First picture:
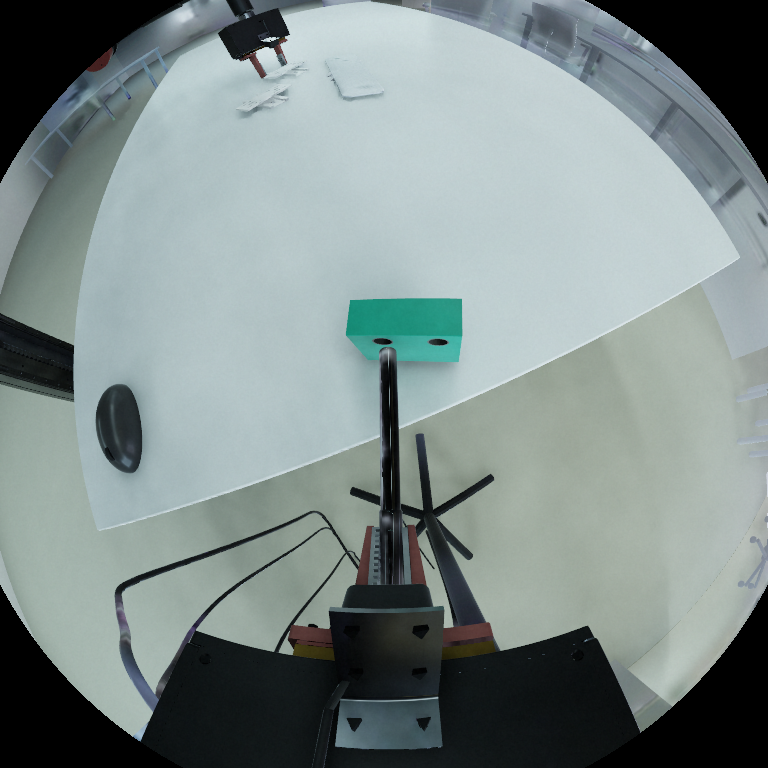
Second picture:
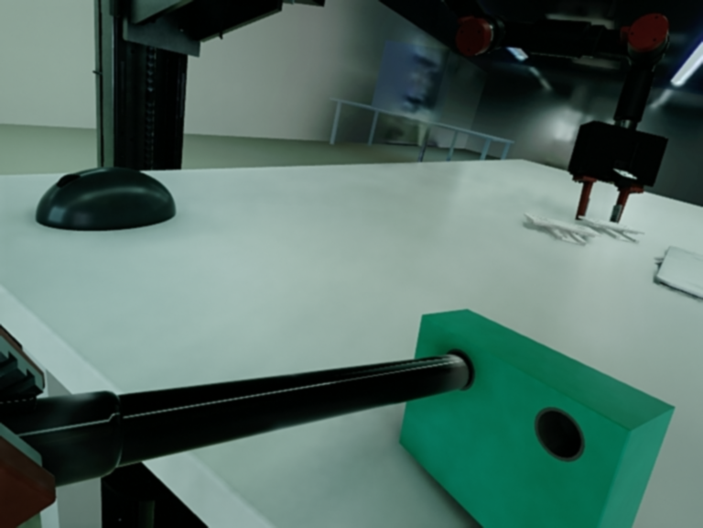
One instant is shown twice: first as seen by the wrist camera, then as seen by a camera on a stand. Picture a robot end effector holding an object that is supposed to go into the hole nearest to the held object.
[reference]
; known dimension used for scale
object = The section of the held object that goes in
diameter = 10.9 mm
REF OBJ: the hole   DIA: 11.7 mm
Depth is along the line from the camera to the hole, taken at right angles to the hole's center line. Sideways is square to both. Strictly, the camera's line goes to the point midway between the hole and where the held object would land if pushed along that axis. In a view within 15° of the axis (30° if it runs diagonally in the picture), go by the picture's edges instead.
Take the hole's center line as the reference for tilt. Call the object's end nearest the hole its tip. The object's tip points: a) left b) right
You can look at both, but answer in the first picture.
a
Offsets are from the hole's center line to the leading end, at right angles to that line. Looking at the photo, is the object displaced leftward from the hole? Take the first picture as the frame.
No
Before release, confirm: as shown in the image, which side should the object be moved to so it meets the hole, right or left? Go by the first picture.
Left
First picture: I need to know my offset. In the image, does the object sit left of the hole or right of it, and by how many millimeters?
Right of it, 3.6 mm
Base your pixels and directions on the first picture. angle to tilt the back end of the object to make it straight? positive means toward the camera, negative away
-9°
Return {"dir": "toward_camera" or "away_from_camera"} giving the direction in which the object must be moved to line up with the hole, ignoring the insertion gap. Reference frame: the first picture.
{"dir": "away_from_camera"}
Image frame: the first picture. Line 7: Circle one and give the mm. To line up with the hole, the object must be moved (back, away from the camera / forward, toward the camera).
Back, away from the camera, 3.6 mm
